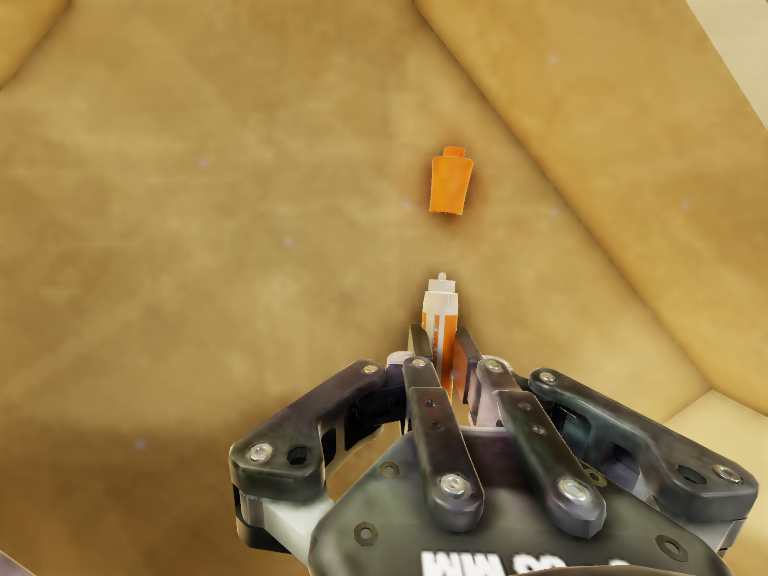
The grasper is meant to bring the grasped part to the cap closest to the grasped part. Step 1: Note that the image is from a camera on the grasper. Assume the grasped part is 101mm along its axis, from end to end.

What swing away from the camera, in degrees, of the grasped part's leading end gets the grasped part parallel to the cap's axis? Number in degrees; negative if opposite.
-7.6

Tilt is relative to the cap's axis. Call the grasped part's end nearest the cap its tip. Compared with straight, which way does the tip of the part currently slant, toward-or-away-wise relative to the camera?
Away from the camera

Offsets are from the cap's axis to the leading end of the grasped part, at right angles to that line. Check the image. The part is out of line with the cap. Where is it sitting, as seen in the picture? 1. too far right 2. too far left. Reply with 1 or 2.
1

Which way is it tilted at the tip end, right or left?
left

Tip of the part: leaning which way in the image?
Left
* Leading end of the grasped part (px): (442, 272)
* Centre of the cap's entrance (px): (445, 212)
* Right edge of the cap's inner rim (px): (460, 214)
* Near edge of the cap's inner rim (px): (445, 212)
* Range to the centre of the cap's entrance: 16.1 cm

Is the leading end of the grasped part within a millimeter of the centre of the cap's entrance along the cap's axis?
No
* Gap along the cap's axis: 29 mm
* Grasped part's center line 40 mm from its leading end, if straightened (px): (431, 348)
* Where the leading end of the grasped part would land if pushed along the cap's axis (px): (451, 213)
